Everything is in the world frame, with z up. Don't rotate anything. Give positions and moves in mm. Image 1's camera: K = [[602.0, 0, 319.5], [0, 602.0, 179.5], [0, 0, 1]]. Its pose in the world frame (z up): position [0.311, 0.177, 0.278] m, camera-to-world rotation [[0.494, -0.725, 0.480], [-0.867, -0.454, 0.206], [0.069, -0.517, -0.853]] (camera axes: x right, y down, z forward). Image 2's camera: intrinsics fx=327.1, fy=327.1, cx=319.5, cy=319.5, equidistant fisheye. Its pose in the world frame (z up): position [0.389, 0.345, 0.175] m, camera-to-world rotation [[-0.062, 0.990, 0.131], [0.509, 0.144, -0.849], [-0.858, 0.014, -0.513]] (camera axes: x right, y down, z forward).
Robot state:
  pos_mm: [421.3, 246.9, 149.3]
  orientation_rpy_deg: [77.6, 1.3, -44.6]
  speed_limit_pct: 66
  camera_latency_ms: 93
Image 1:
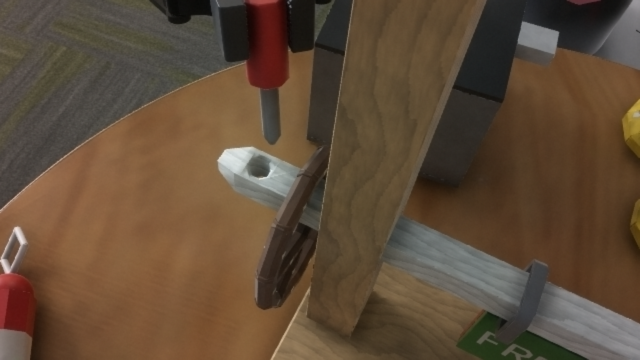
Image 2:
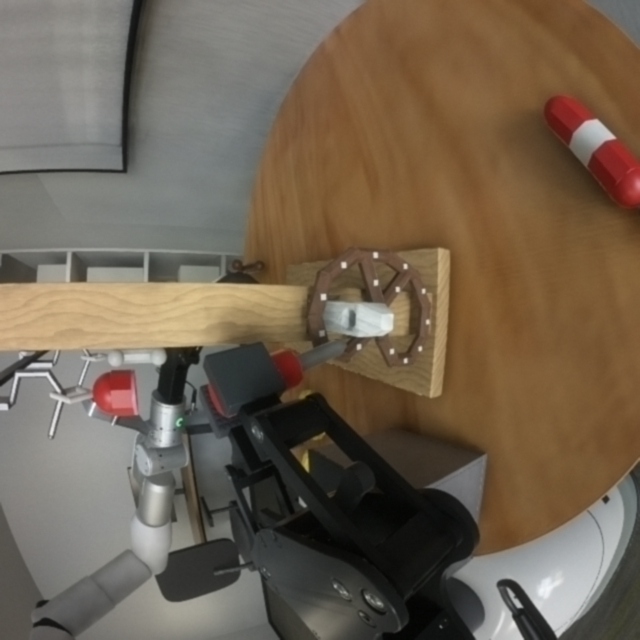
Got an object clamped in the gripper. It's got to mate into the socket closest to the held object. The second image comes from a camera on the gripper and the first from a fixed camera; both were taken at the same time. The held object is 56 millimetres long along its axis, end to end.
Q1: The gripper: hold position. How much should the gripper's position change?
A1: [0.0, 0.0, 0.0]
